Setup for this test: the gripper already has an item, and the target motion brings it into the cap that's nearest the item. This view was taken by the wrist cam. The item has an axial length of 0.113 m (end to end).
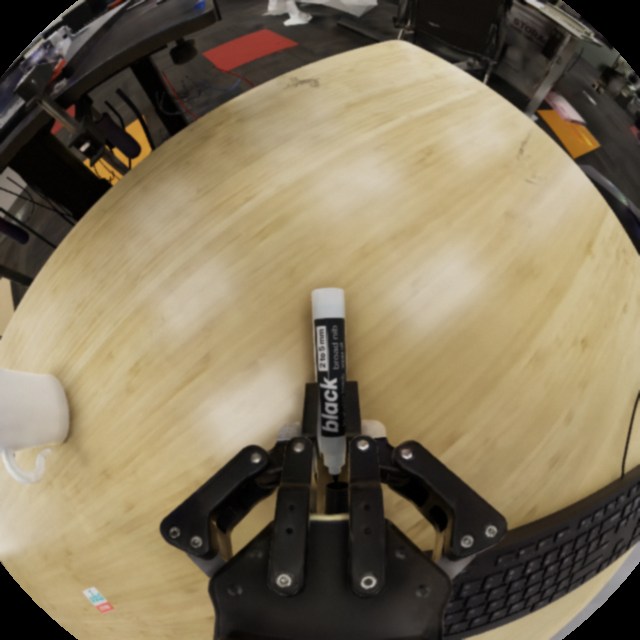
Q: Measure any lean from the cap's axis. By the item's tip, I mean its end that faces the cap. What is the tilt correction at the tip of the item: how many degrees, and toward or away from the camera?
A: 5° toward the camera

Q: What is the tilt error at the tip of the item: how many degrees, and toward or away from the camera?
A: 5° away from the camera

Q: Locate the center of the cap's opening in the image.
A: [338, 485]

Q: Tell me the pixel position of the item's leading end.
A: [335, 482]

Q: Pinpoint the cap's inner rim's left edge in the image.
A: [326, 485]

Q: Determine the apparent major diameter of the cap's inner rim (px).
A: 22

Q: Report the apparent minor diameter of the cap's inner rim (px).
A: 8

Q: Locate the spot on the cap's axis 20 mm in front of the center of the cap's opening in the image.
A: [337, 454]

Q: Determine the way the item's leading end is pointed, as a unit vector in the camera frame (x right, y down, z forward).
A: [0.04, 0.99, -0.11]

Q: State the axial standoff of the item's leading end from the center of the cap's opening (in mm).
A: 1

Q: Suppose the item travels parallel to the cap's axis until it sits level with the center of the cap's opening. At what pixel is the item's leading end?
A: [335, 484]
